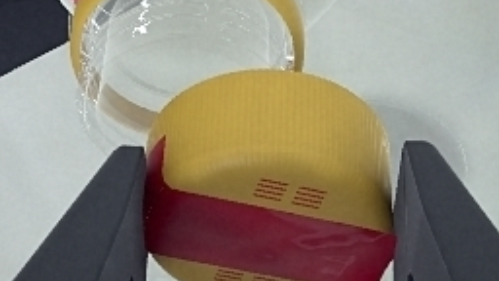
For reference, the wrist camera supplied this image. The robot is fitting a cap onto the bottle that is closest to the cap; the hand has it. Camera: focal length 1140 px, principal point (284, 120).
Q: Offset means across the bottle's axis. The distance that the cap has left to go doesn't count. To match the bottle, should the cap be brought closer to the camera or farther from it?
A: Closer

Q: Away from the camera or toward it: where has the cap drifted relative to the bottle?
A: Away from it

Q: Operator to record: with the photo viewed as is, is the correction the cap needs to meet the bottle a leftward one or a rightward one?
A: Leftward

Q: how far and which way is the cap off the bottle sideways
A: 11 mm right

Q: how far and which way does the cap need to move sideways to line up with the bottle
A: 11 mm left

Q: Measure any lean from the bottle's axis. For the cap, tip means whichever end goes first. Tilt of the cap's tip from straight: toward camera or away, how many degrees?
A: Toward, 4°

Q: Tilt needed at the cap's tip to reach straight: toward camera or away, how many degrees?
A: Away, 4°

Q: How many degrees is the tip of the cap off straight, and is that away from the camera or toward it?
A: 4°, toward the camera
